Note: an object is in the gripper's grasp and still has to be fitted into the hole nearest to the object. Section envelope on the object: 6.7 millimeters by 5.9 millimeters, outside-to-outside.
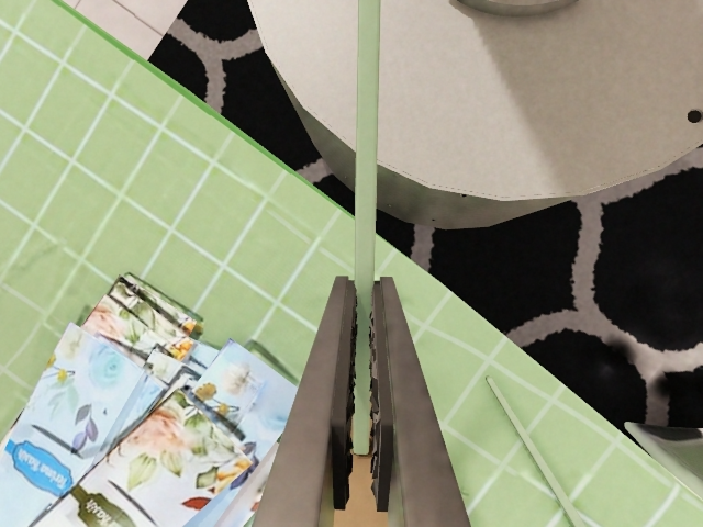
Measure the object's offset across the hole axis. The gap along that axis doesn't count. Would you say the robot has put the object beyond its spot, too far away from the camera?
No
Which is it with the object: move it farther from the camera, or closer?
Move it farther from the camera, 2.6 mm.
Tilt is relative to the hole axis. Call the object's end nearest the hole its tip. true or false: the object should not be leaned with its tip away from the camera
false
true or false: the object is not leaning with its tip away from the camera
true
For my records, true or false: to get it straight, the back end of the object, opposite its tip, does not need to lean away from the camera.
True
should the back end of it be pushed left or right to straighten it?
left
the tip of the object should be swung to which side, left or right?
right
